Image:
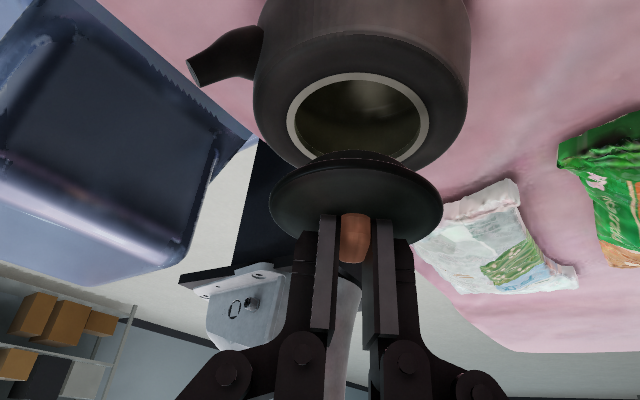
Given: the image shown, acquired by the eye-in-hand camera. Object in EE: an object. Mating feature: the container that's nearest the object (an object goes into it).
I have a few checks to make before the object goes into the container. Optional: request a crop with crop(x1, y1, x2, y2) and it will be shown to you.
crop(230, 0, 530, 300)
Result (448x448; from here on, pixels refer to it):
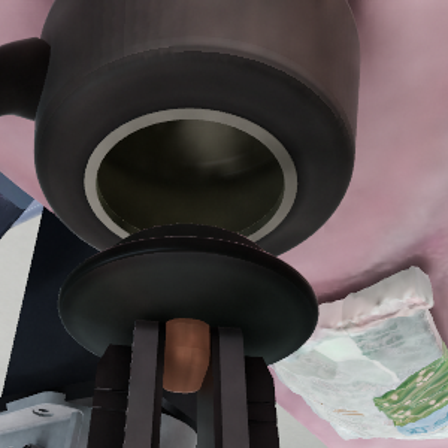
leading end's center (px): [186, 277]
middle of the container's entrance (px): [188, 193]
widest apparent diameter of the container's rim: 189 px
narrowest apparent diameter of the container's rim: 130 px
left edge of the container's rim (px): [95, 191]
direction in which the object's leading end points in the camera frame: [0.08, -0.85, 0.53]
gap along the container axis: 0.0299 m
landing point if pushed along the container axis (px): [191, 187]
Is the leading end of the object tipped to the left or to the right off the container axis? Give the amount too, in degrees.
0 deg
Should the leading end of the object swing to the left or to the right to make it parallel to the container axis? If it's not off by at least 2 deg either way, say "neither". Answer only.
neither
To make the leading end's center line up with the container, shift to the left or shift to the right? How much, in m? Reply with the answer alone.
0.0006 m left
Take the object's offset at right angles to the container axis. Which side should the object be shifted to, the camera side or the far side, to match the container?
The far side, 2.7 mm.
